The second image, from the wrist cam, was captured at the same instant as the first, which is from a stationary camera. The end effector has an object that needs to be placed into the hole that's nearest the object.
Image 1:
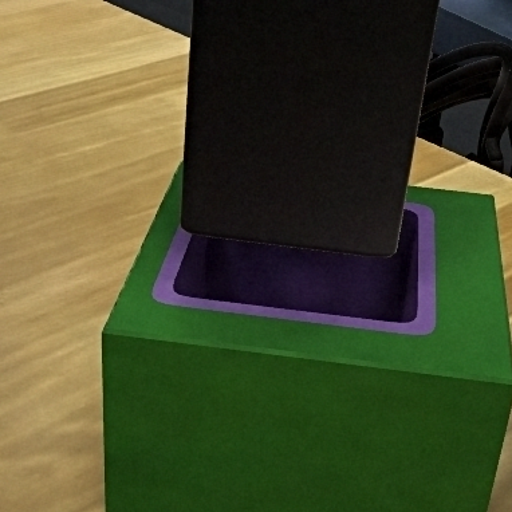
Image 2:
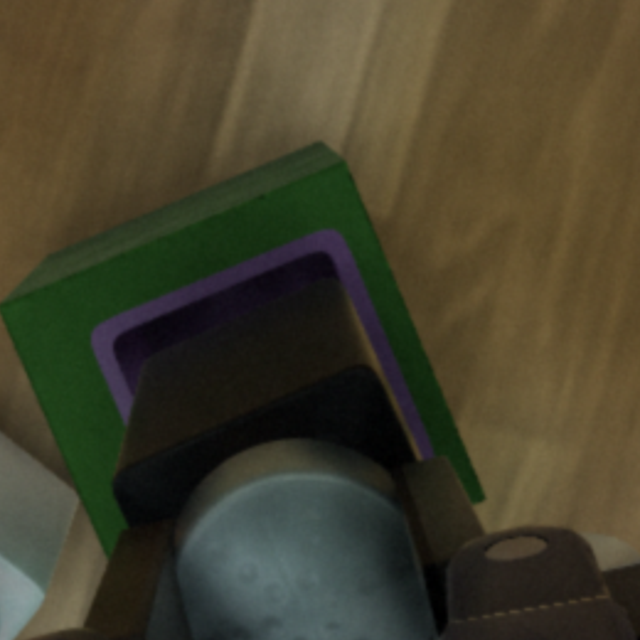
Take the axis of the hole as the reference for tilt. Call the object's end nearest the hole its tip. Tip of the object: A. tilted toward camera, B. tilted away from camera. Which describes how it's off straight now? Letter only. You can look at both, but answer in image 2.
A
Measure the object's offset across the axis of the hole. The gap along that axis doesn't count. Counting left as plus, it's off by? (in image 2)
-2.7 mm
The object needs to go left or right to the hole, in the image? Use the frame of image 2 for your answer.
Left
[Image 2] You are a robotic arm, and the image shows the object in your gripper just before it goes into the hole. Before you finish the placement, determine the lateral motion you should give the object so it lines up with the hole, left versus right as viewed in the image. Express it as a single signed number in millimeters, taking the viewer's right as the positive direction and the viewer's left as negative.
-2.7 mm
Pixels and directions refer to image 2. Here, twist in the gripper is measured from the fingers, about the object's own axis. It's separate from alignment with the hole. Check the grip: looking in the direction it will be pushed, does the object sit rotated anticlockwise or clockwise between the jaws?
It sits rotated anticlockwise between the jaws.
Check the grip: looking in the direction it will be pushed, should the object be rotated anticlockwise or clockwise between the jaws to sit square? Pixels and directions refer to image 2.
It should be rotated clockwise between the jaws.
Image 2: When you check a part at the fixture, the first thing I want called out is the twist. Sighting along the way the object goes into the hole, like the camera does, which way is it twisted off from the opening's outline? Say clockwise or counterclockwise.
counterclockwise
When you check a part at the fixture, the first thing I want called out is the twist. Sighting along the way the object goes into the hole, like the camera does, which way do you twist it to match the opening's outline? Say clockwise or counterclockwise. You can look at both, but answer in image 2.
clockwise
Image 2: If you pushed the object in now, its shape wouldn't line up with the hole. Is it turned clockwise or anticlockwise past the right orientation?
It's turned anticlockwise past it.
